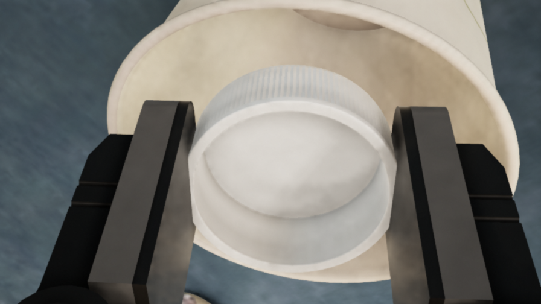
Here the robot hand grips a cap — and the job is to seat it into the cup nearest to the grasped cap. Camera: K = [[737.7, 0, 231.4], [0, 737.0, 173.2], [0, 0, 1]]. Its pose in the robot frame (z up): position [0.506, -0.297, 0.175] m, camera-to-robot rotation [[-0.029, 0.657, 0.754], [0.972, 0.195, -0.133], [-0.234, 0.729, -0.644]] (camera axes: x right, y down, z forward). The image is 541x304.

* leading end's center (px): (292, 144)
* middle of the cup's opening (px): (300, 168)
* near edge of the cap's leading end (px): (309, 61)
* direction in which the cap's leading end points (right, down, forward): [0.09, -0.60, 0.80]
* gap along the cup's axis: 8.2 mm
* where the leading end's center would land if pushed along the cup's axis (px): (300, 110)
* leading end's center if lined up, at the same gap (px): (292, 201)
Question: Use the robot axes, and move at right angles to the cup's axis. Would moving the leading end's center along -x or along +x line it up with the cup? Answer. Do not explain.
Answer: +x
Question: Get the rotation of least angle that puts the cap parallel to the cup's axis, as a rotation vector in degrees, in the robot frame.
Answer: [8, 12, 0]
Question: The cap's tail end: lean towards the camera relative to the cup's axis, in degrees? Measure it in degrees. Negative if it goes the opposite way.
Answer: +12
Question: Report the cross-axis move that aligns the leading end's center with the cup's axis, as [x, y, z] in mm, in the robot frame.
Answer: [14.4, 1.3, 0.0]
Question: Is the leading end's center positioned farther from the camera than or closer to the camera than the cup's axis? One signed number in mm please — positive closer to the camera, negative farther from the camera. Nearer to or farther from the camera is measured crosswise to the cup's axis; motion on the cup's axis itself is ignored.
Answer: +14.3
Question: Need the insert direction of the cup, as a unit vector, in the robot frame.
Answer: [0.00, 0.00, -1.00]
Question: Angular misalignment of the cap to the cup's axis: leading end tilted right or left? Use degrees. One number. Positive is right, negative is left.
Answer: -7
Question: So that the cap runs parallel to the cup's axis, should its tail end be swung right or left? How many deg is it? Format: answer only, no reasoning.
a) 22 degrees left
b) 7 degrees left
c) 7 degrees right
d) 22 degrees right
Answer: b
